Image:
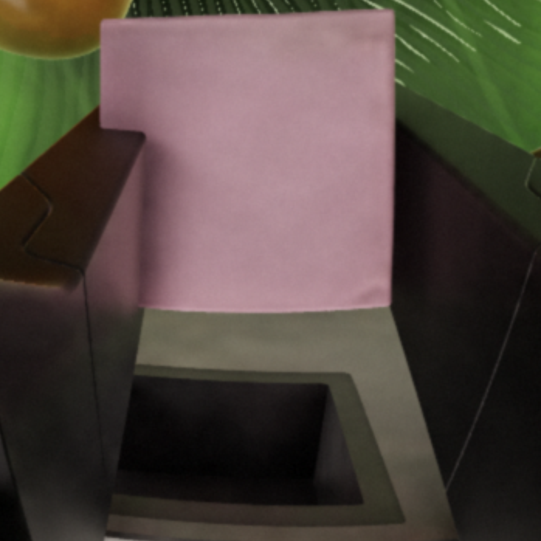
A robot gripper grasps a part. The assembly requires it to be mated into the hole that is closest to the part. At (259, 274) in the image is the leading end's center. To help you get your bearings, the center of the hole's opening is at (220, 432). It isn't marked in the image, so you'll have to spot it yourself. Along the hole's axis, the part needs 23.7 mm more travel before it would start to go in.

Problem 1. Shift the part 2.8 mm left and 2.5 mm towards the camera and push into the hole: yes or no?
No. Tilt the part's rear end 5.6° right and 2.1° towards the camera, pivoting on its leading end. Twist it 9.4° counterclockwise, as seen from its rear end. Then make that move, and push it straight in.
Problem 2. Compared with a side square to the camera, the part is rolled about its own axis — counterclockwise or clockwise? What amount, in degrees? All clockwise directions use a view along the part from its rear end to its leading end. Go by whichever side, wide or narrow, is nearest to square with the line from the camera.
6.4° clockwise
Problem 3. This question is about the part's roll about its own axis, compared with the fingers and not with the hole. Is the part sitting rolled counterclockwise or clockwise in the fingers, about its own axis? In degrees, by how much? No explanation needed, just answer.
12.3° clockwise
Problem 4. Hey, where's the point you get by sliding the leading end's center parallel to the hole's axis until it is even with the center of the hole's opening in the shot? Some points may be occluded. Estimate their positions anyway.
(241, 426)
